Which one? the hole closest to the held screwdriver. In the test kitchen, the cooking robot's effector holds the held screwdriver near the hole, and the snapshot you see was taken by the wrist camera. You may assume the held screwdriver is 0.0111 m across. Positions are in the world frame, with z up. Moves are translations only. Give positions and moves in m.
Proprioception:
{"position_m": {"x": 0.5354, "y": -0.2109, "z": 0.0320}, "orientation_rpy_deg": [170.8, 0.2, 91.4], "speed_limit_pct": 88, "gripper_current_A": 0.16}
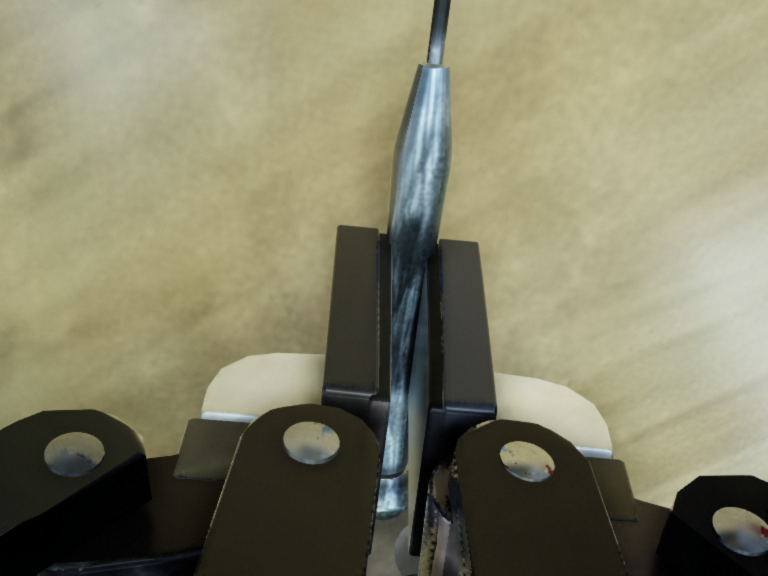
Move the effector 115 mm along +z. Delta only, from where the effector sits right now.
{"x": 0.0000, "y": 0.0000, "z": 0.1150}
